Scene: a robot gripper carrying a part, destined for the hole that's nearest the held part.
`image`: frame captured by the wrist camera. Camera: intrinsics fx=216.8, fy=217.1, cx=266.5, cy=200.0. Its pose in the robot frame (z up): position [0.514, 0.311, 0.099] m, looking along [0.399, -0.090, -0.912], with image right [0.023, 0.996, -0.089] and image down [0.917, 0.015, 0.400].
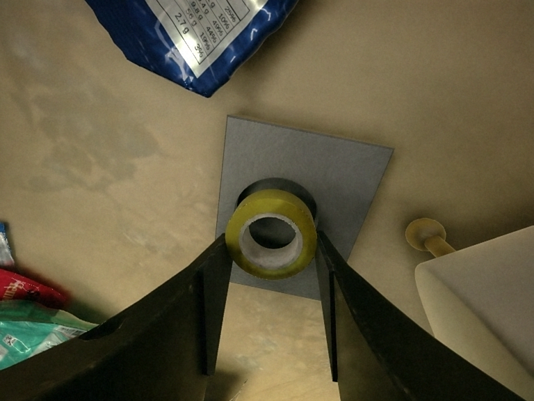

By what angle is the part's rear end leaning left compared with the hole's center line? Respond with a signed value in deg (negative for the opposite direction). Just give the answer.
0.8
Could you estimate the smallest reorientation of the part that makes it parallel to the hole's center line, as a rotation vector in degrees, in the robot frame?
[0, 4, 0]
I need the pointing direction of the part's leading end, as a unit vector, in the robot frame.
[0.07, 0.01, -1.00]
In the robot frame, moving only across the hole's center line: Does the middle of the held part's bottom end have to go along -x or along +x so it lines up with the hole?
-x
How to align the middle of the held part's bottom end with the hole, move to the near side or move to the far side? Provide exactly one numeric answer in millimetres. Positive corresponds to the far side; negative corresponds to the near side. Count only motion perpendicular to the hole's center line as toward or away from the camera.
-2.4
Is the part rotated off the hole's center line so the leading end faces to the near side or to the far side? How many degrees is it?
4.1° to the far side
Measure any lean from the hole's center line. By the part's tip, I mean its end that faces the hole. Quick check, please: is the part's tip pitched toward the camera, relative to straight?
No
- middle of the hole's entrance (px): (275, 218)
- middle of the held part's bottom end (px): (272, 227)
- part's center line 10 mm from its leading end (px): (271, 236)
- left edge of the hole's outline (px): (233, 213)
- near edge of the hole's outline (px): (280, 177)
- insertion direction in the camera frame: [0.09, -0.40, 0.91]
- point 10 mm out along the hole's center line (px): (274, 226)
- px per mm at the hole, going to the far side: 1.4
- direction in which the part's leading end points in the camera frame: [0.10, -0.33, 0.94]
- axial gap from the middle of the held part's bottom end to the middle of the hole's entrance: 8.2 mm
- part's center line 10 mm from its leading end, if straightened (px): (271, 237)
